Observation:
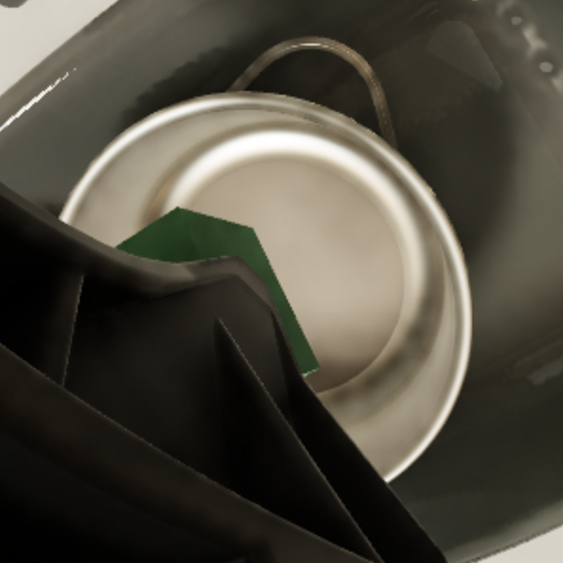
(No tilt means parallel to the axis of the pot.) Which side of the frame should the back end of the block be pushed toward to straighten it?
Right
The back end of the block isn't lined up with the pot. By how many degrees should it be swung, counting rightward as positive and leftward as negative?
+8°
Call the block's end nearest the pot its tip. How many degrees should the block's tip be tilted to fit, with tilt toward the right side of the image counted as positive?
-8°
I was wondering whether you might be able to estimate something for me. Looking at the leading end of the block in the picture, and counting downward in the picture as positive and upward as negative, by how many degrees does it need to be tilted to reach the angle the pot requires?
-13°
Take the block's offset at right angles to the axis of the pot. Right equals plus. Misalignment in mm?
4 mm
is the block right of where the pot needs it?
yes
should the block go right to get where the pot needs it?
no
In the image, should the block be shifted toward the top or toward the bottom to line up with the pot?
Toward the bottom
